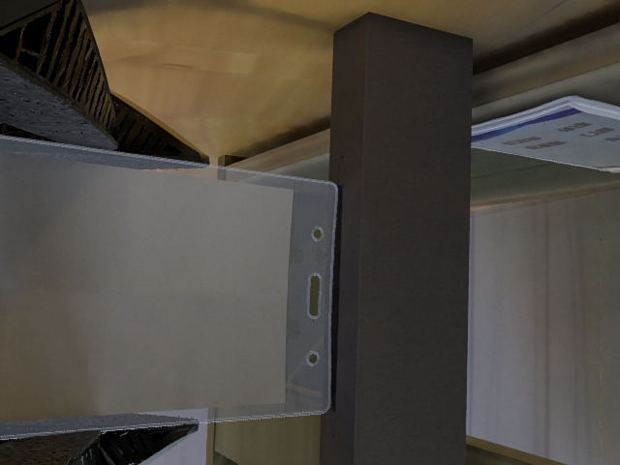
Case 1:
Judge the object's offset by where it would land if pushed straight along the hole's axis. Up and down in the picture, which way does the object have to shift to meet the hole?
Up
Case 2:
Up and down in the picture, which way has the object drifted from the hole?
Down
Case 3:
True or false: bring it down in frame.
False
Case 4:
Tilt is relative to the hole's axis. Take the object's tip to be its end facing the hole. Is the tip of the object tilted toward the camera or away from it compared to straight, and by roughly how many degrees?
Away from the camera, 5°
